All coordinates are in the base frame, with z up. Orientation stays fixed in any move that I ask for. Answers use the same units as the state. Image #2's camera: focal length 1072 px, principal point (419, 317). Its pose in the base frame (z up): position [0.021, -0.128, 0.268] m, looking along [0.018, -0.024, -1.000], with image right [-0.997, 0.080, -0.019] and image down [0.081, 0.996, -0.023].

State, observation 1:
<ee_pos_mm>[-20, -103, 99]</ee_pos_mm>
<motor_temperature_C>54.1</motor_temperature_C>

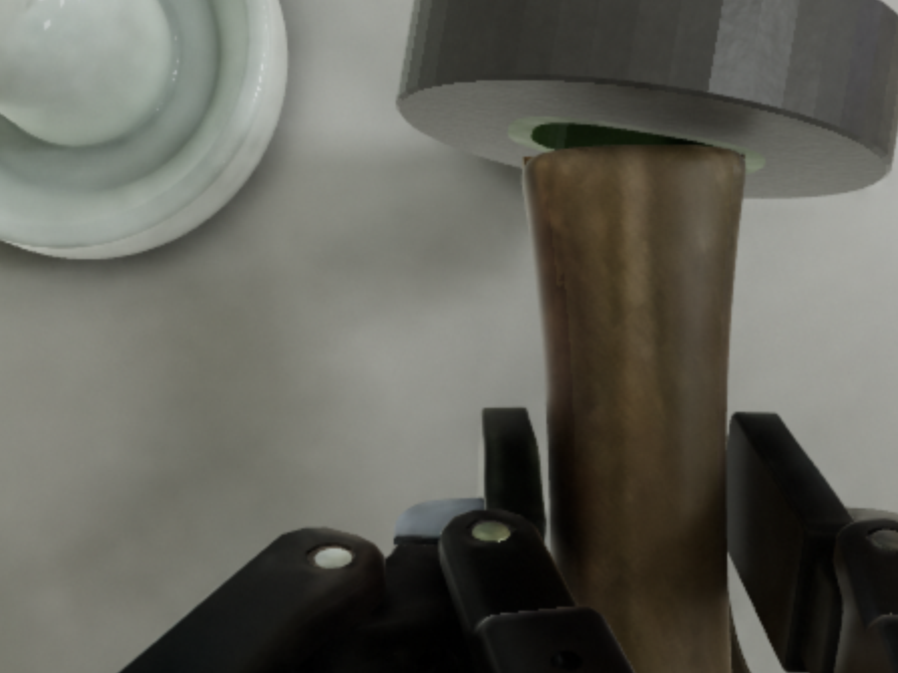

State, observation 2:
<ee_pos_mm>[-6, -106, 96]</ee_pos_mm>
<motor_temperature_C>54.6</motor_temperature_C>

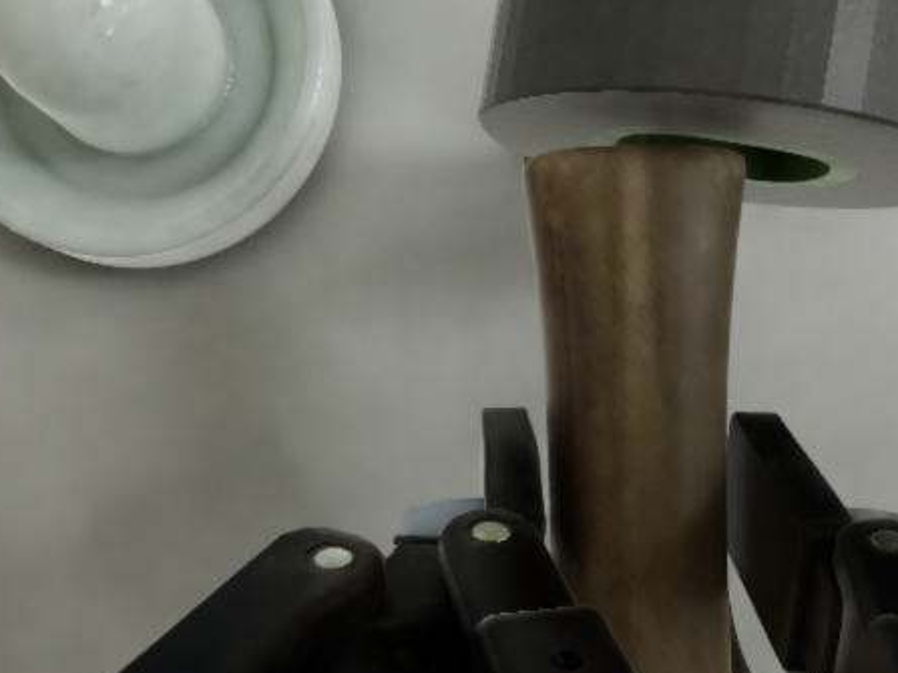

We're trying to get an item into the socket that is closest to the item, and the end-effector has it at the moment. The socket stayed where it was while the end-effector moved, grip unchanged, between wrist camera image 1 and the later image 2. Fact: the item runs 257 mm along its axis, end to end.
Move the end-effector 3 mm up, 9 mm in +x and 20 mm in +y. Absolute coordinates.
[3, -86, 99]
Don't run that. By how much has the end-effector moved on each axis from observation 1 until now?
[14, -3, -3]
